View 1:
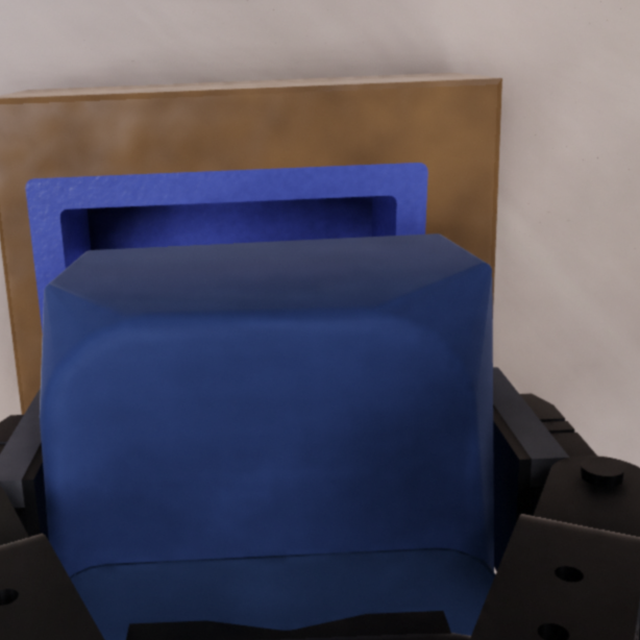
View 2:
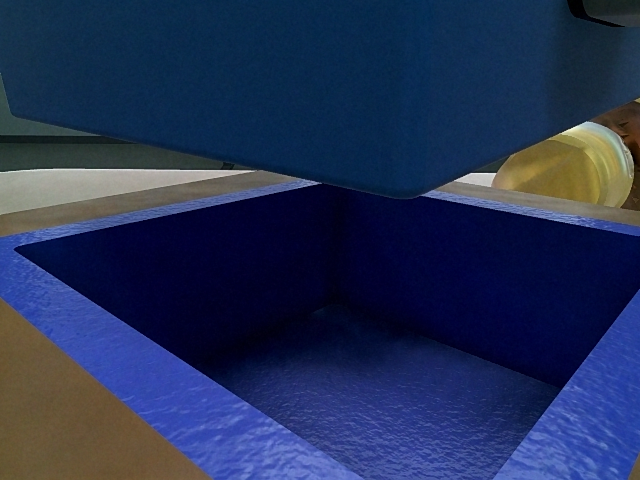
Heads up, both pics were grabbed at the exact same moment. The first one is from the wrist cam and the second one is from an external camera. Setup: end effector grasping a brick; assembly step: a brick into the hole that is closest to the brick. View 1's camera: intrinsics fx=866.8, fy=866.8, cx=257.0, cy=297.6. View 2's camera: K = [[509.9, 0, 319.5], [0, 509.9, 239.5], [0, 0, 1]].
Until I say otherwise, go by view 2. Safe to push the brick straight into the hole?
Not yet. Tilt the brick's rear end 2° to the right and 4° further from the camera, pivoting on its leading end. Shift the brick 2.6 mm to the right and 6.9 mm nearer to the camera. Then guide it straight in.
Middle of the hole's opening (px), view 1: [236, 364]
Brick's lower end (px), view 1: [271, 416]
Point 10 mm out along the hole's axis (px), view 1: [236, 382]
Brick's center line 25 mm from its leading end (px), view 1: [275, 470]
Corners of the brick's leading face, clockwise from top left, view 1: [82, 249], [443, 232], [443, 569], [112, 585]
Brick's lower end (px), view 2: [342, 105]
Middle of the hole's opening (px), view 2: [356, 245]
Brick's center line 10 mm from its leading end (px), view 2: [341, 30]
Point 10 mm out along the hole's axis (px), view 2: [359, 175]
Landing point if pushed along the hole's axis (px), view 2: [339, 230]
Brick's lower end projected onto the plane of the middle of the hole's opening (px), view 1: [267, 379]
